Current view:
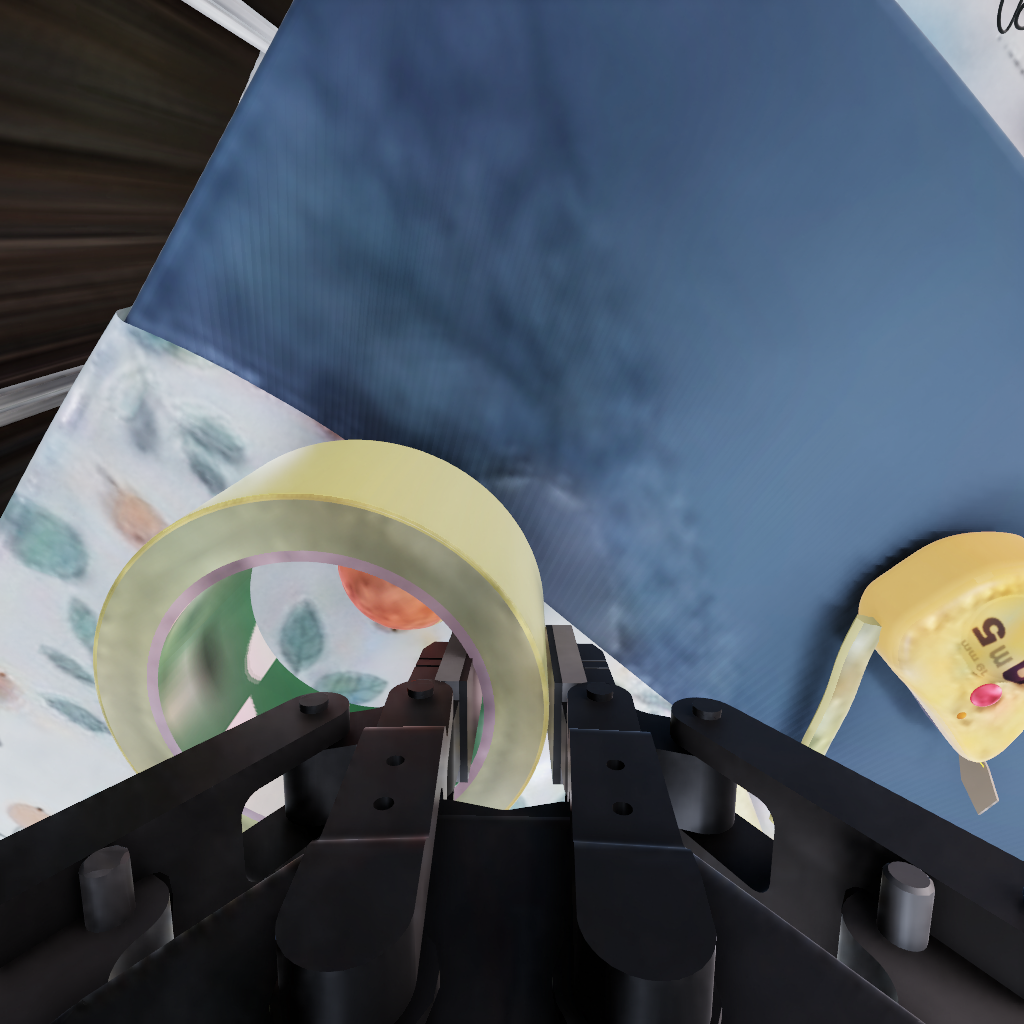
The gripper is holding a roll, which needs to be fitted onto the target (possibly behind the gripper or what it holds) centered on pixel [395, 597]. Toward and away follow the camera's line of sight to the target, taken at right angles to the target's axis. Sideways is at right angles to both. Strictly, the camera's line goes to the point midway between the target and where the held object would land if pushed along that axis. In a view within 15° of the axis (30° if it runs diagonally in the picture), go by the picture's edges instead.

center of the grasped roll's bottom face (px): [372, 606]
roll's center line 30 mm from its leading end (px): [343, 664]
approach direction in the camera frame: [0.03, -0.43, 0.90]
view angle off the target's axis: 35.7°
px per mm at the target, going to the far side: 2.6
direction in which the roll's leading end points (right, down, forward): [0.02, -0.34, 0.94]
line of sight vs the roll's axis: 32.5°
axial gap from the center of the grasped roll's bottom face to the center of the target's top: 6 mm
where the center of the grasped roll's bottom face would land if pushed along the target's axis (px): [377, 594]
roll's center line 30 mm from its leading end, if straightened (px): [344, 673]
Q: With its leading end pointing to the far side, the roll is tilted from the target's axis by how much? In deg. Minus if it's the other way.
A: +4.8
